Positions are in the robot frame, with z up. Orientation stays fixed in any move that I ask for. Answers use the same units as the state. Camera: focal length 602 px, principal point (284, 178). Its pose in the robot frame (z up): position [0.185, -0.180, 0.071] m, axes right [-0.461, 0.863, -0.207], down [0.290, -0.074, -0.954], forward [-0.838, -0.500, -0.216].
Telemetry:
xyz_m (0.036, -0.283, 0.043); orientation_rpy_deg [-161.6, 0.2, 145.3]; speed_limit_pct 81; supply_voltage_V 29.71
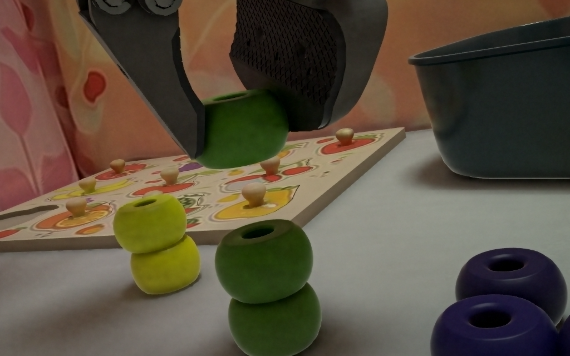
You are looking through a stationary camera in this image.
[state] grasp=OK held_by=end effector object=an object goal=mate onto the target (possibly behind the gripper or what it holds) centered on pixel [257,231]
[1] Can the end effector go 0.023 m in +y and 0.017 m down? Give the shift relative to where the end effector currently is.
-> (0.000, 0.023, -0.017)
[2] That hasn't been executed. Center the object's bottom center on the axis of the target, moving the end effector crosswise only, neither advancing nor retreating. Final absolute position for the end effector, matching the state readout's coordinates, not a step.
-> (0.035, -0.285, 0.043)
